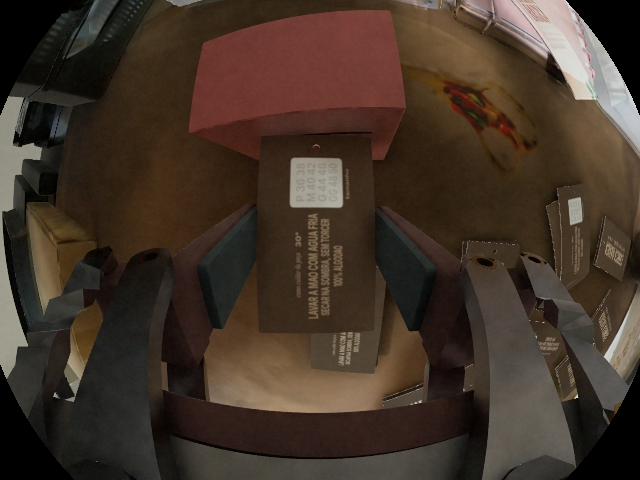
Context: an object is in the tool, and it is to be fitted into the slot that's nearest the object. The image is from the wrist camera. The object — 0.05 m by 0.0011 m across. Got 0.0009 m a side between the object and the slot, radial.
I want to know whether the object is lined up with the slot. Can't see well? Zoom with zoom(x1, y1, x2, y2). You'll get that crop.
zoom(240, 40, 540, 340)
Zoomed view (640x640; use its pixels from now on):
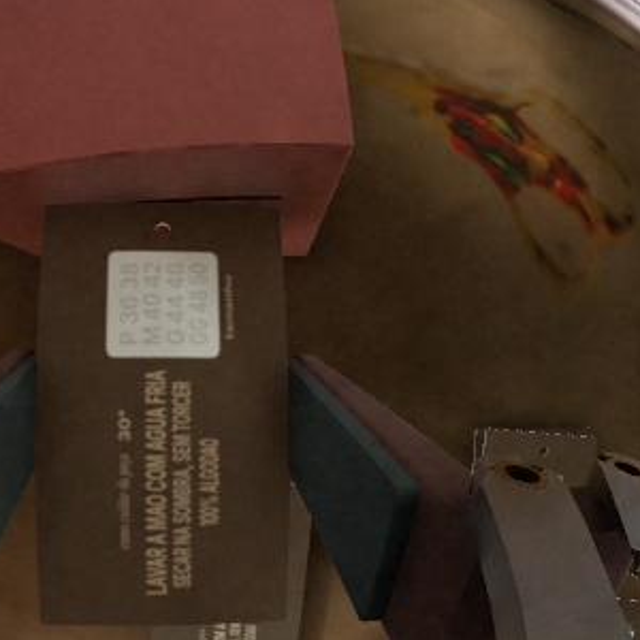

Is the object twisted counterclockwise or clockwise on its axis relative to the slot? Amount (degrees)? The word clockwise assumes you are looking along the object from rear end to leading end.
13 degrees clockwise

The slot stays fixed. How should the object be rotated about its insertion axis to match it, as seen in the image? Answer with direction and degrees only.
counterclockwise 13 degrees

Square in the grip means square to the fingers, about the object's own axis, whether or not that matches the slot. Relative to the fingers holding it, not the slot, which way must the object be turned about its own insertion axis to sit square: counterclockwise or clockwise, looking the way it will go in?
Counterclockwise

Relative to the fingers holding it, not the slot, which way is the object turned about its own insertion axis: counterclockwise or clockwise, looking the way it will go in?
Clockwise

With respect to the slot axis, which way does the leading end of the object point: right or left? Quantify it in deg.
0 degrees

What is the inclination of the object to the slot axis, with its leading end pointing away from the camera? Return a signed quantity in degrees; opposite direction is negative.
10

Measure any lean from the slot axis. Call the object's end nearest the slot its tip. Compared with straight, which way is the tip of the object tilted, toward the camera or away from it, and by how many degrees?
Away from the camera, 10°

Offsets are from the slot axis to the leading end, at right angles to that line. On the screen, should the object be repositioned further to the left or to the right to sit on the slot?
It should be repositioned further to the left.

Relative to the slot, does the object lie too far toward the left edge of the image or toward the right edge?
It lies too far toward the right edge.
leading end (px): [163, 203]
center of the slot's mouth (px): [159, 201]
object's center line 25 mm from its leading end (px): [163, 314]
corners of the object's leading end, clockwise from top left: [45, 204], [278, 208], [277, 210], [46, 206]
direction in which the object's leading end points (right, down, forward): [0.00, -1.00, 0.04]

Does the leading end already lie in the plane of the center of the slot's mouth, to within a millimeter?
yes
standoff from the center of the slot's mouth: 0.5 mm
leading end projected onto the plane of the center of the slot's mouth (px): [163, 201]
